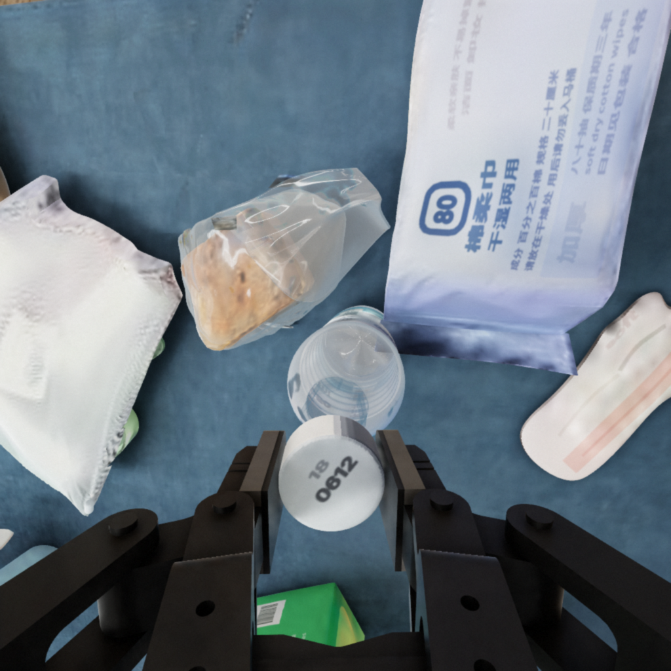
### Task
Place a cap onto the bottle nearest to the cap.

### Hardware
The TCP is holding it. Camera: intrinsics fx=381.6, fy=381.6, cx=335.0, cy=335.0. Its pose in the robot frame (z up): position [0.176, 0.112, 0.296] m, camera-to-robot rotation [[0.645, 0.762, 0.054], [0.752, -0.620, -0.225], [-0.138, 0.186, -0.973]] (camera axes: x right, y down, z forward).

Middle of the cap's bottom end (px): (331, 457)
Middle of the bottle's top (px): (332, 419)
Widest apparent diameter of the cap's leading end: 94 px
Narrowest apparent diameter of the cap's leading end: 86 px
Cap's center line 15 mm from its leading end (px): (331, 484)
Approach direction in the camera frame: [0.14, -0.19, 0.97]
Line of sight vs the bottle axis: 25°
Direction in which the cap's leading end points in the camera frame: [-0.02, -0.19, 0.98]
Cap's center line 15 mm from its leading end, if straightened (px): (323, 483)
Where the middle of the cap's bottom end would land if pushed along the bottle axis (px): (339, 429)
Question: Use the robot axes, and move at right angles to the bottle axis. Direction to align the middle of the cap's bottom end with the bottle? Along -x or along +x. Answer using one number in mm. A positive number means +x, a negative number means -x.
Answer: -4.7
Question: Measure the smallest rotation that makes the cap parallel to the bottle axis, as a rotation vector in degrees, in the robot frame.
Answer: [7, -6, 0]
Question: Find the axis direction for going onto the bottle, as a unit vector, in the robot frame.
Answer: [0.00, 0.00, -1.00]
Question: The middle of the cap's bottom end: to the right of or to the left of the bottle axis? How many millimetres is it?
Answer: Right, 3.8 mm
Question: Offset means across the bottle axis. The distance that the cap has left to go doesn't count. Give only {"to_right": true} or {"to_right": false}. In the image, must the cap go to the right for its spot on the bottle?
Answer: {"to_right": false}
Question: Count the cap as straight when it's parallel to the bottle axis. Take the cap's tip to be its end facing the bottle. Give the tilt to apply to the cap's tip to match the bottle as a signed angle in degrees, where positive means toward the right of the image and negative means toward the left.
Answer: +9°
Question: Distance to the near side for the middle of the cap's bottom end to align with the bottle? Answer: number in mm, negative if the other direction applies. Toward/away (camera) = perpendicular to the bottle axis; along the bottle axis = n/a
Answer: 2.8
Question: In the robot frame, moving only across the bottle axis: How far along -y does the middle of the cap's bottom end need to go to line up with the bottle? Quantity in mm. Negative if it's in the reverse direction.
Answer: -0.4
